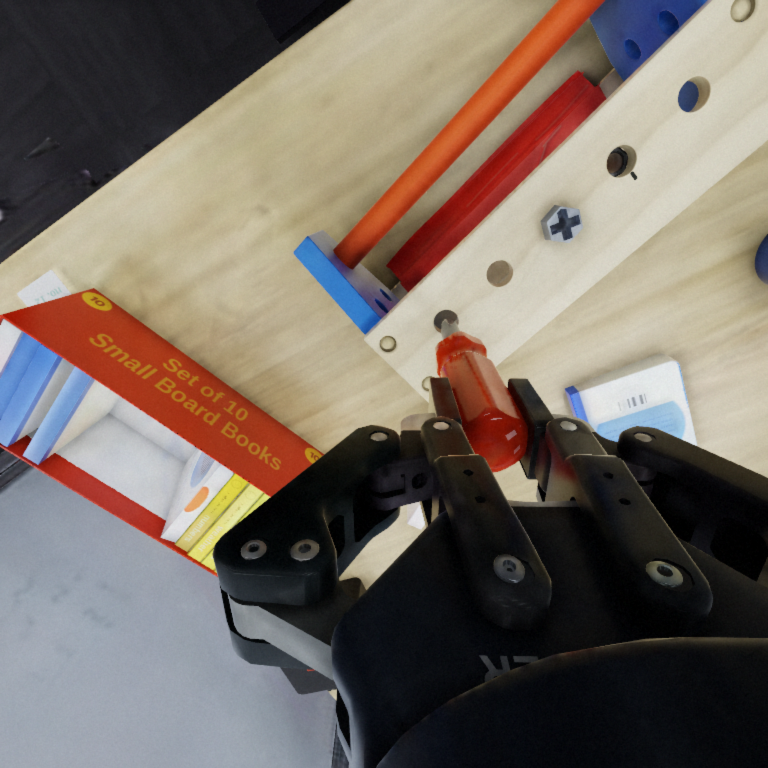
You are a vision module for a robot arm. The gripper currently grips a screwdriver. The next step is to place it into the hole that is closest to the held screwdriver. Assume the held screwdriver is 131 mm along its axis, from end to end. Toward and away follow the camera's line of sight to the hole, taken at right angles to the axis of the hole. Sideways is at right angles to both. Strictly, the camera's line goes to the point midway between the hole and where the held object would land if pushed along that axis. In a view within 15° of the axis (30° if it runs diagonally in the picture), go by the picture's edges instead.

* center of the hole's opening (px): (446, 322)
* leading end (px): (446, 322)
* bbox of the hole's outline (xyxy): [433, 309, 458, 333]
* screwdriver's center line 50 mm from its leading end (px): (458, 353)
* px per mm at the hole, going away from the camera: 1.6
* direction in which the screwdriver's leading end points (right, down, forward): [0.01, -0.44, 0.90]
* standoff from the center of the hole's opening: 1.1 mm
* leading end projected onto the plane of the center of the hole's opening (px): (446, 321)

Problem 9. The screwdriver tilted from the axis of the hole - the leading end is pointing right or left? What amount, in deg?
left, 0.9°

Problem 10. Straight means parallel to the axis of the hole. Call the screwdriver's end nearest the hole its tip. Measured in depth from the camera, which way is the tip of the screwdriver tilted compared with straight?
Toward the camera

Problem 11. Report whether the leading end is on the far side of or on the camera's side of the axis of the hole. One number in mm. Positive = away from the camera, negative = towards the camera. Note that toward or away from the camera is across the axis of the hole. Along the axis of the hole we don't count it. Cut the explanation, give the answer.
-0.2
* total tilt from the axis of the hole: 3.2°
